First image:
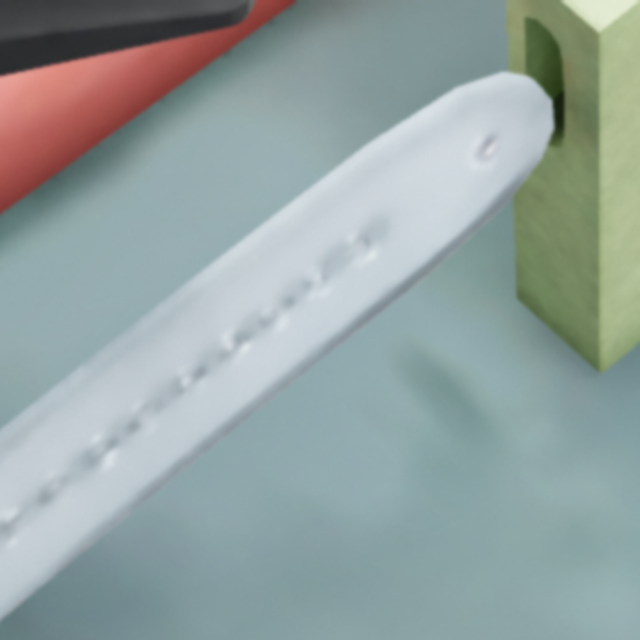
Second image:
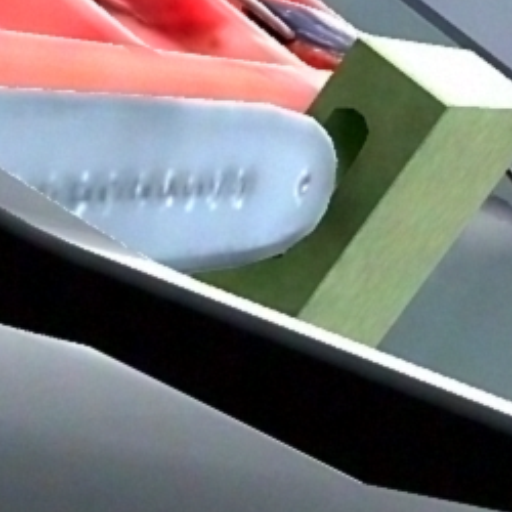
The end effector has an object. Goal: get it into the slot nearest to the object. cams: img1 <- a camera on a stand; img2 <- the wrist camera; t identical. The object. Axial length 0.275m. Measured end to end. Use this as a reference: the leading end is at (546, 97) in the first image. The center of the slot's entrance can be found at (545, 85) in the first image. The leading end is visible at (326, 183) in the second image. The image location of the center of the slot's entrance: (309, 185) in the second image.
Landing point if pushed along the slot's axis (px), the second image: (332, 183)
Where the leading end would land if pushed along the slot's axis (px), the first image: (559, 87)
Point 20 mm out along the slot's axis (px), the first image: (423, 181)

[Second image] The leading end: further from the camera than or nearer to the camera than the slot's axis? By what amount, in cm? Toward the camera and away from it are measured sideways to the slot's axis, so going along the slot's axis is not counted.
Nearer, 0.33 cm

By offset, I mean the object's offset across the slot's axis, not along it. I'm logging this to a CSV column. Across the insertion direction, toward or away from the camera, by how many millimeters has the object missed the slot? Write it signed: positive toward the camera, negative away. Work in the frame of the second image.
3.3

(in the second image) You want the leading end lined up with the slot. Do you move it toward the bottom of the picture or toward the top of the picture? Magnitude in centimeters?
0.00 cm
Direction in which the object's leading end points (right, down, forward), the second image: [0.45, 0.02, 0.89]
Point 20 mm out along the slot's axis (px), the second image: (250, 188)
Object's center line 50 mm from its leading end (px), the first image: (230, 341)

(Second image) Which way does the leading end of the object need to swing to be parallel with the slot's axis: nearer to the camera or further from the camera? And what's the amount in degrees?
0 degrees
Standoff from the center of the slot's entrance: 0.22 cm
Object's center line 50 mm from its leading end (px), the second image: (161, 188)
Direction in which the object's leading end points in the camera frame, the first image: [0.73, -0.59, 0.35]

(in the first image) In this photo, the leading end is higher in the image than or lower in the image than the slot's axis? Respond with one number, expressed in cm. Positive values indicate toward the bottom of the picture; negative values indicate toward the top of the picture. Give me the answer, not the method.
0.12

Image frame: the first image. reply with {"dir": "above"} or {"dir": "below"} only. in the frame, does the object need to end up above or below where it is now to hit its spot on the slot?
{"dir": "above"}

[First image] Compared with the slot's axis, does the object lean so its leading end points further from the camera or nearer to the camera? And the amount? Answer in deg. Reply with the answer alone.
Further, 1 degree

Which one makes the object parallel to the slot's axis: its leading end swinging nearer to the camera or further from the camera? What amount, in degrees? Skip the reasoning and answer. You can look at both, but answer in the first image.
Nearer, 1 degree
